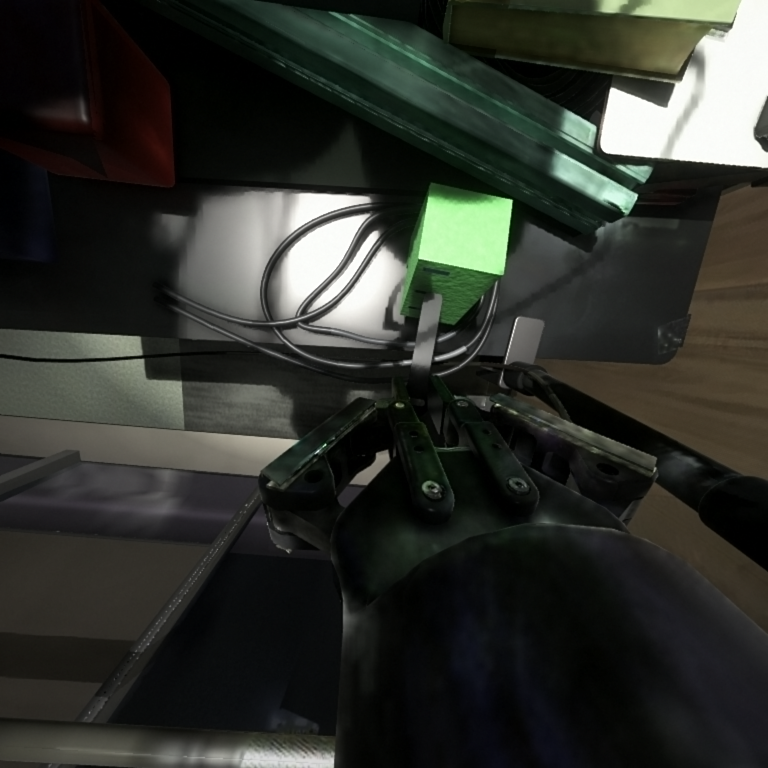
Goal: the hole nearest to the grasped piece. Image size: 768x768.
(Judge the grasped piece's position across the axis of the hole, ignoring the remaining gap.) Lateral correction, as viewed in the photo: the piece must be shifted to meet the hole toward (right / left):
Left
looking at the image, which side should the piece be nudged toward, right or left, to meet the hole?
left
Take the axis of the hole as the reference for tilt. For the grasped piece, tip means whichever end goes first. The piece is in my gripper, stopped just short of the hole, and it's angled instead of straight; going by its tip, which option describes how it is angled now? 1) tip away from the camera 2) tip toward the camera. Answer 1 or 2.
2
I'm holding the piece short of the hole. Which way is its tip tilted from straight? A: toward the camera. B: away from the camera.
A
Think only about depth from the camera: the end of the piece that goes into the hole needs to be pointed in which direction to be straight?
Away from the camera
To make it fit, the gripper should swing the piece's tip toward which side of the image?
Left
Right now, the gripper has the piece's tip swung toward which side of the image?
Right
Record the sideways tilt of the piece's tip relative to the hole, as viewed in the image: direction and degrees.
Right, 2°
